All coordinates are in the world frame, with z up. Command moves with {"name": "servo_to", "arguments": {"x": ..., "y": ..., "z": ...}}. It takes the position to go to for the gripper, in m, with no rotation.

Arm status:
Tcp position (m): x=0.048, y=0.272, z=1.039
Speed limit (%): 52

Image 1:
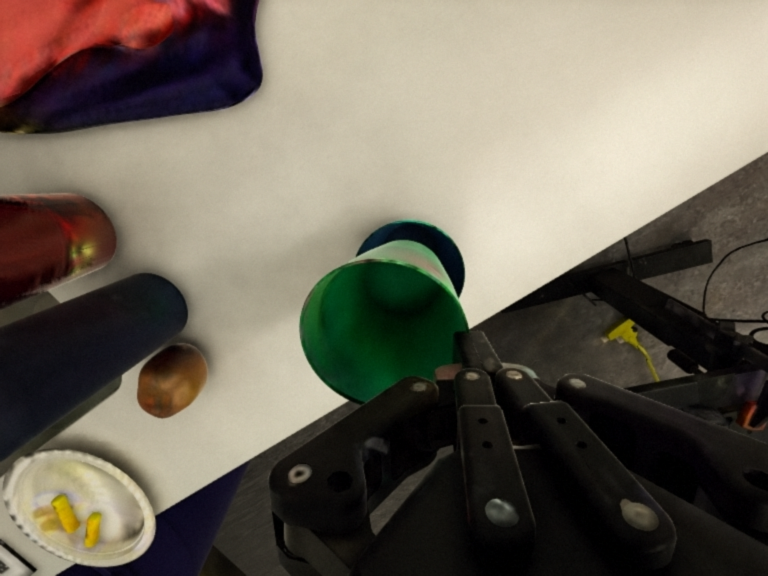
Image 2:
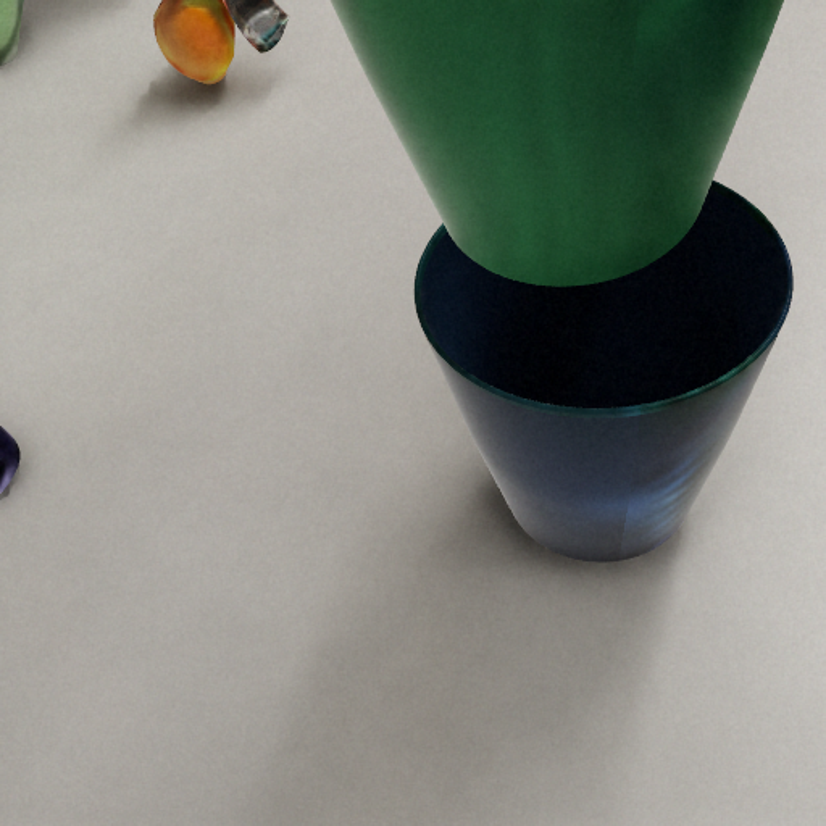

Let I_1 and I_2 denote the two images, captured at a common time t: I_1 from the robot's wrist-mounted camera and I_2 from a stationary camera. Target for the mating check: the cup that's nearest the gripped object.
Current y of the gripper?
0.272 m
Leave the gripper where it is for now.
{"name": "servo_to", "arguments": {"x": 0.048, "y": 0.272, "z": 1.039}}
